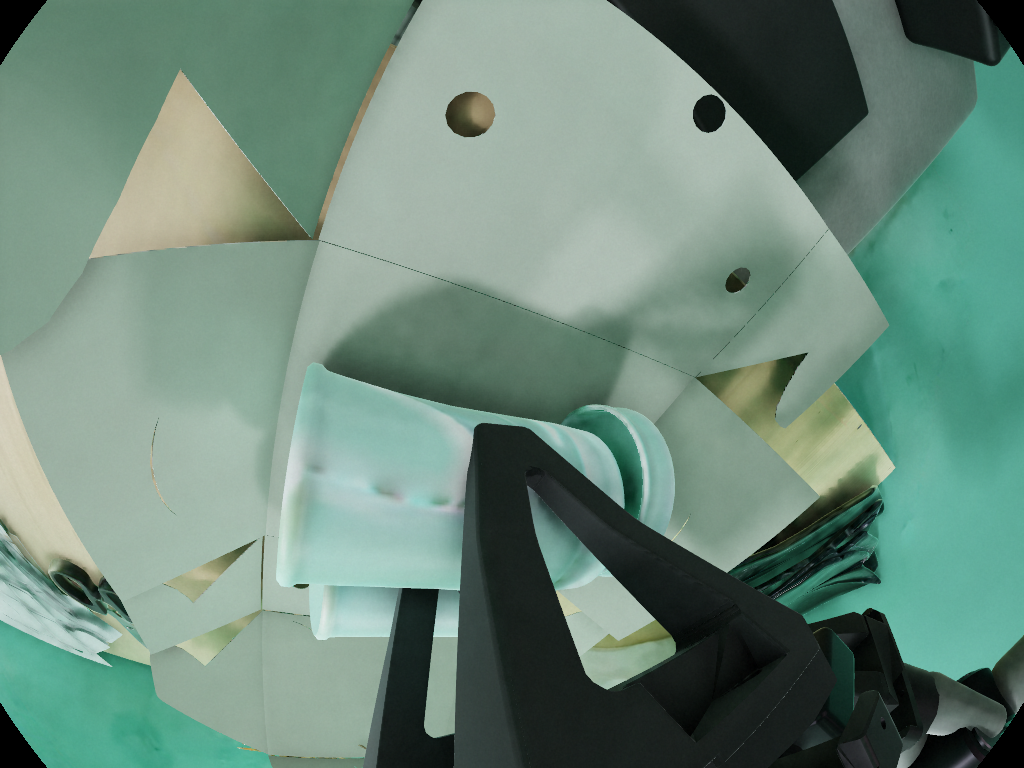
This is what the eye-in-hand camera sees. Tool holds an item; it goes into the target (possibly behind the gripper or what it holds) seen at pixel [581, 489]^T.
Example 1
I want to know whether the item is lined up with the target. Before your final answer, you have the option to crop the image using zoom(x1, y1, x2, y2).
zoom(190, 188, 770, 768)
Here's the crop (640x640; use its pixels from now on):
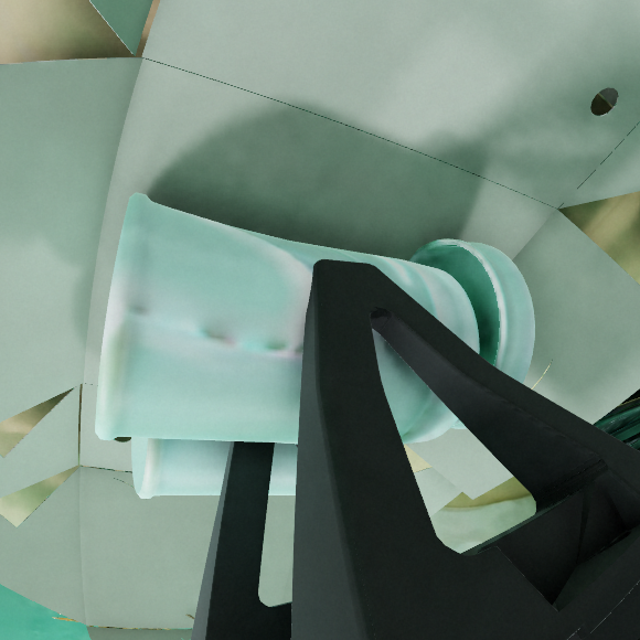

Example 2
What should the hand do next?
Shift the item 6.0 mm up in the image and 2.5 mm toward the camera. Then guide it straight in.
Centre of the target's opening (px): (431, 332)
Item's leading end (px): (416, 354)
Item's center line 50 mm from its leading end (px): (229, 334)
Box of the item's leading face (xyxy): [368, 267, 479, 441]
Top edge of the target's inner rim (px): (438, 243)
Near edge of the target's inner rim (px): (499, 334)
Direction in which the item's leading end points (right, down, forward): [0.86, 0.22, 0.46]
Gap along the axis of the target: 2.6 mm
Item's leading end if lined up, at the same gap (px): (424, 332)
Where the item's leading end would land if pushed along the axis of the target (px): (423, 354)
